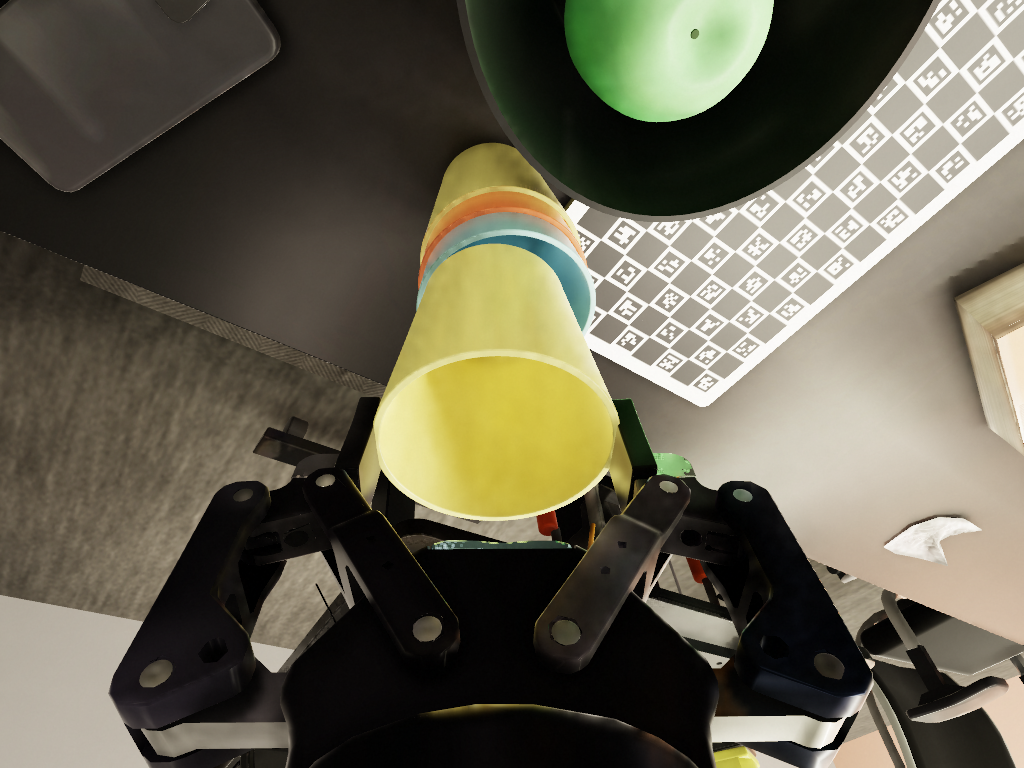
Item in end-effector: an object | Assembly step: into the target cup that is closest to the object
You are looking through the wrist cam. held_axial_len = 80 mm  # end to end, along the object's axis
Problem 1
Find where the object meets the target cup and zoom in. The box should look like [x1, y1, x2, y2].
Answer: [250, 70, 700, 520]
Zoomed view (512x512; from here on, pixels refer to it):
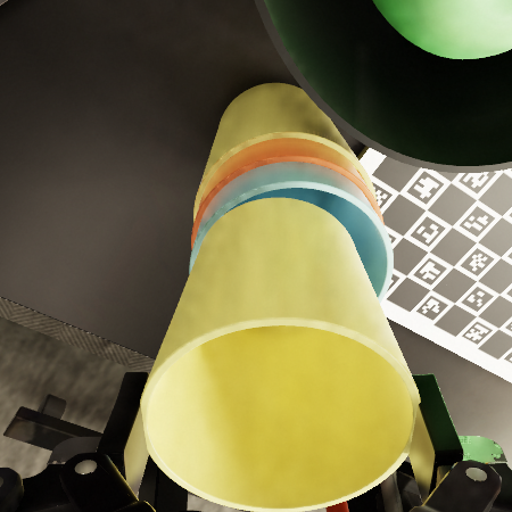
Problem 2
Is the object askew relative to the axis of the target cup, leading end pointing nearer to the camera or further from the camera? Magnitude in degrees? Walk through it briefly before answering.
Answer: If it were straight, the object would be seen about 35° from end-on
It's seen about 34° from end-on
Its tail end leans 35 - 34 = 1° nearer to the camera, so its leading end points further from the camera
So: 1° further
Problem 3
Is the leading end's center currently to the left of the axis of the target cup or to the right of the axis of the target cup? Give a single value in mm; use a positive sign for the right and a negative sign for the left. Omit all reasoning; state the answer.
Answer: -5.0
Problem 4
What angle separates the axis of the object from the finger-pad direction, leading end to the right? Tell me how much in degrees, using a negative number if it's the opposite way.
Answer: -1
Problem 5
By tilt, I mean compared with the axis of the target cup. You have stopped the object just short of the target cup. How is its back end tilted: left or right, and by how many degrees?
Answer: Left, 3°
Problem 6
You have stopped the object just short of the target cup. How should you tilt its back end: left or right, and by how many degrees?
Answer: Right, 3°
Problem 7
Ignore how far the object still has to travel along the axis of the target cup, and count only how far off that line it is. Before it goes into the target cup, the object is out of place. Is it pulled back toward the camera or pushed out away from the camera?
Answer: Pulled back
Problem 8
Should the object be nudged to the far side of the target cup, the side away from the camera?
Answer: Yes
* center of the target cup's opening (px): [292, 274]
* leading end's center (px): [277, 266]
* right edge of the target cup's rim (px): [387, 262]
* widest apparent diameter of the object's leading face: 157 px
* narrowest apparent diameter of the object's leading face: 132 px
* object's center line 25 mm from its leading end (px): [278, 308]
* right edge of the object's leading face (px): [356, 259]
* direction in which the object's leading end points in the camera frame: [-0.03, -0.66, 0.75]
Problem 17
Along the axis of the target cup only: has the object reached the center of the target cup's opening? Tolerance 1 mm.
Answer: no
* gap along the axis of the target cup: 6.6 mm
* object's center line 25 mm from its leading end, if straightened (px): [282, 308]
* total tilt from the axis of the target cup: 3°
